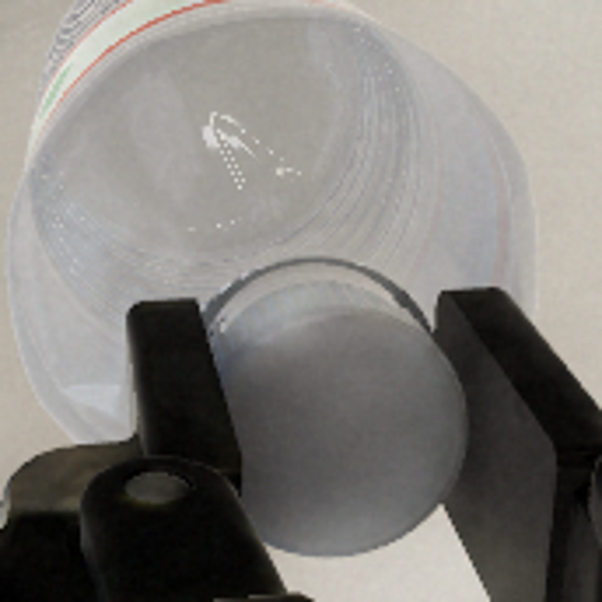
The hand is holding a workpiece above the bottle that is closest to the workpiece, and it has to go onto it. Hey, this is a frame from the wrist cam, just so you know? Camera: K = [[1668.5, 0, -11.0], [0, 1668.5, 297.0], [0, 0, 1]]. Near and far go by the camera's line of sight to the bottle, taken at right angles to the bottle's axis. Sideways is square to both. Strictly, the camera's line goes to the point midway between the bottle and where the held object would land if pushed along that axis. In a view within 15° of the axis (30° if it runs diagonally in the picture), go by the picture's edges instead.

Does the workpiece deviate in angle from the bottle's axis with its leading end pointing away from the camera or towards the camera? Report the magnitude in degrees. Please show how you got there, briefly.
If it were straight, the workpiece would be seen about 20° from end-on
It's seen about 21° from end-on
Its tail end leans 21 - 20 = 1° away from the camera, so its leading end points towards the camera
So: 1° towards

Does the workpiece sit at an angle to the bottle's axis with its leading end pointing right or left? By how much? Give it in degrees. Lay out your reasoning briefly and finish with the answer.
Leading end at (306, 382)
10 mm back along its center line: (323, 415)
If it were straight, that would be at (319, 414)
The difference has a component of 3.7 px right
At about 10.34 px/mm, that's 3.7 / 10.34 = 0.4 mm
Its tail end leans asin(0.4 / 10) = 2° that way, so its leading end points left
So: 2° left

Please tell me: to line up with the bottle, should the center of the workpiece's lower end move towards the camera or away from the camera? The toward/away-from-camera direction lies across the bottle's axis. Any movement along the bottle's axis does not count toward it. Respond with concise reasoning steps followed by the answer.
Leading end at (306, 382), bottle at (302, 353)
Gap along the axis ≈ 3.7 mm
Pushed straight on, it lands at (302, 371)
Its miss has a component of 16.8 px away from the camera
Scale that way ≈ 8.99 px/mm
Offset = 16.8 / 8.99 = 1.9 mm
So: towards
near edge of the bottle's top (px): (261, 252)
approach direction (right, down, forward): [0.06, -0.27, 0.96]
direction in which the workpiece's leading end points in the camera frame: [0.01, -0.28, 0.96]
